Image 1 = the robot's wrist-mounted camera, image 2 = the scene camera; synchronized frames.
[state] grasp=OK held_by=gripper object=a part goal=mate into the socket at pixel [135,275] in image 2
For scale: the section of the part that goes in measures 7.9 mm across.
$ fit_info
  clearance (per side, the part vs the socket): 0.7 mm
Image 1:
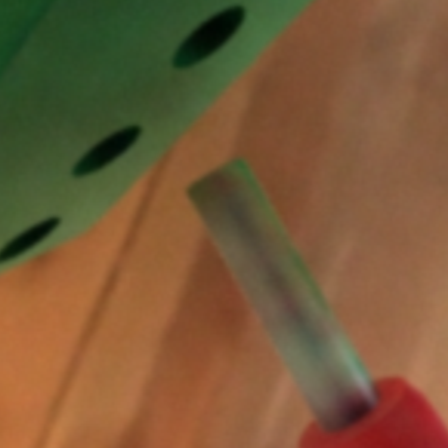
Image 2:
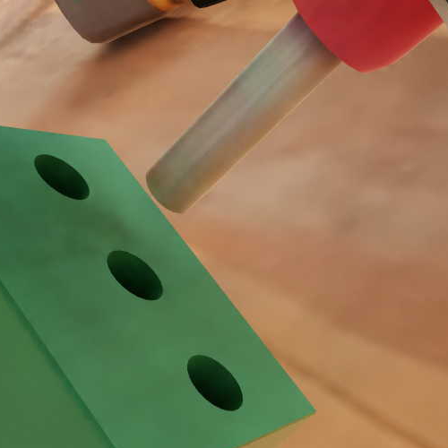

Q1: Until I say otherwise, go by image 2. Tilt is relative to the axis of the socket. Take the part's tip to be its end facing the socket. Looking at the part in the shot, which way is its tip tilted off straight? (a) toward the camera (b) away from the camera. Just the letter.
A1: b
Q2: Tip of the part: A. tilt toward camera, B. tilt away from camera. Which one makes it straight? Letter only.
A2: A
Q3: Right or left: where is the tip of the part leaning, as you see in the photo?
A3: left
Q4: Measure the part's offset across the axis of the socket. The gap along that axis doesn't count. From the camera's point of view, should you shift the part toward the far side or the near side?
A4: The near side
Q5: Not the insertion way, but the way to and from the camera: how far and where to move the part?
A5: 7 mm closer to the camera
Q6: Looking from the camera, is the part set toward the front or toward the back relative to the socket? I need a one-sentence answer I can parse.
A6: It is set toward the back.
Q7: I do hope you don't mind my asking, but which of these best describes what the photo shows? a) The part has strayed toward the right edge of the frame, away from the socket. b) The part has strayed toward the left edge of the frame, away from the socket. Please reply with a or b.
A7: b
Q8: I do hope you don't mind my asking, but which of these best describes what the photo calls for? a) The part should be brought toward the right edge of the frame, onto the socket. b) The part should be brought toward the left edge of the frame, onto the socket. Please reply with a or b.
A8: a
